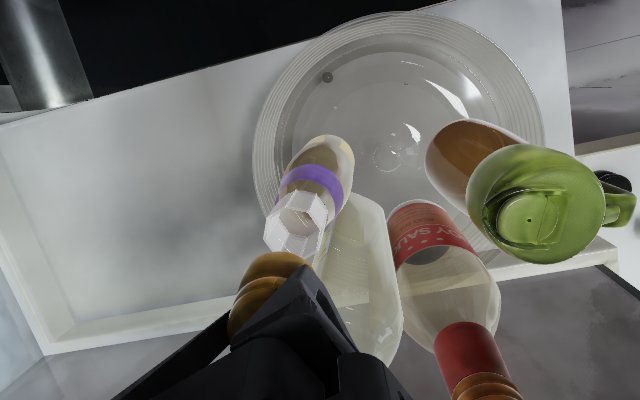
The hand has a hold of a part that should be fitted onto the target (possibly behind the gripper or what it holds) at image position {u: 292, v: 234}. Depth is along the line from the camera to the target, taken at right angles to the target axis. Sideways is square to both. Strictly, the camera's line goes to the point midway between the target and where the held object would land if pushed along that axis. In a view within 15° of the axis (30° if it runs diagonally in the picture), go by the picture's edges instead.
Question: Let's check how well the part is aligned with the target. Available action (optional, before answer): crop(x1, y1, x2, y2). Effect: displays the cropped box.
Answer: crop(160, 160, 400, 400)
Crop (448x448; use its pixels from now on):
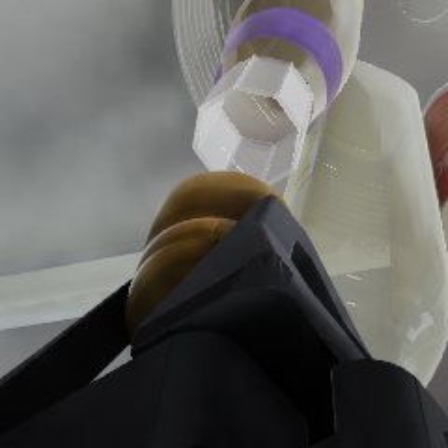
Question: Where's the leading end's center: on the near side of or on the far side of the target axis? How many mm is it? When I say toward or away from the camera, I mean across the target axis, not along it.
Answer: 20 mm to the far side
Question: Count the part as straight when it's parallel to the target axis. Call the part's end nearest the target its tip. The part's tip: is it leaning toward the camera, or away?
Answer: toward
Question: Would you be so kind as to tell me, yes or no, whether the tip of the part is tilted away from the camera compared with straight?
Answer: No
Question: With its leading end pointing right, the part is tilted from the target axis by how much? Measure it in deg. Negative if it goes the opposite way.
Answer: -7
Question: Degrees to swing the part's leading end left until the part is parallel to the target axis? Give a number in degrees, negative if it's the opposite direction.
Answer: -7
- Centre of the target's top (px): [247, 139]
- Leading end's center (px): [225, 230]
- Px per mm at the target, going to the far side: 3.7
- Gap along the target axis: 10 mm
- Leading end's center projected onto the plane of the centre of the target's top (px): [233, 210]
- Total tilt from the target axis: 8 deg
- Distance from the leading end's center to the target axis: 20 mm
